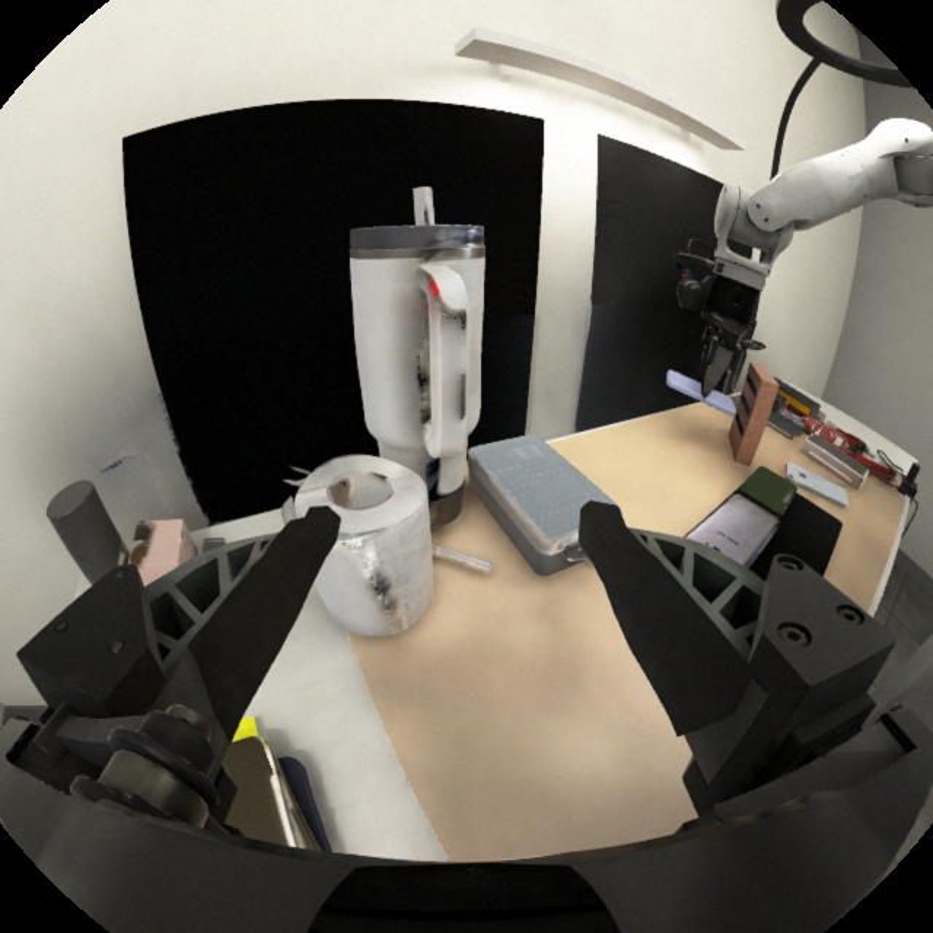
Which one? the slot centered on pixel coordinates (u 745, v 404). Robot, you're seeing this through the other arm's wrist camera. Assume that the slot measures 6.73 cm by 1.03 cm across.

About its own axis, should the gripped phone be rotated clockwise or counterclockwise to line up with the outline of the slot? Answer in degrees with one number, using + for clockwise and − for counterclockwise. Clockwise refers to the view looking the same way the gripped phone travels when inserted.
1.0
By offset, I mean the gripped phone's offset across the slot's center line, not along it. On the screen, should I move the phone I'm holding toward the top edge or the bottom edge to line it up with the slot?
top
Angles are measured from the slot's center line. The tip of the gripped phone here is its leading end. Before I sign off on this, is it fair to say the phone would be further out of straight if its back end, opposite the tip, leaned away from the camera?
No
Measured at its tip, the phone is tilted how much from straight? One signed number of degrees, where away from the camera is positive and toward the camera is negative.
+3.1°
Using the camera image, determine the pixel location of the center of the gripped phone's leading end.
(733, 407)
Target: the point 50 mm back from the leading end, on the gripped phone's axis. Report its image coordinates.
(705, 394)
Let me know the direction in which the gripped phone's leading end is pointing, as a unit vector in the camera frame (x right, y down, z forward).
[0.88, 0.40, -0.27]
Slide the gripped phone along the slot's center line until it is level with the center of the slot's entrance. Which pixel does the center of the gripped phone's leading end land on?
(742, 410)
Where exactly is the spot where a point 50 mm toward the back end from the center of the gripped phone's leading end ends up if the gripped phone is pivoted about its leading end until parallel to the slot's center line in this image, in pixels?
(703, 399)
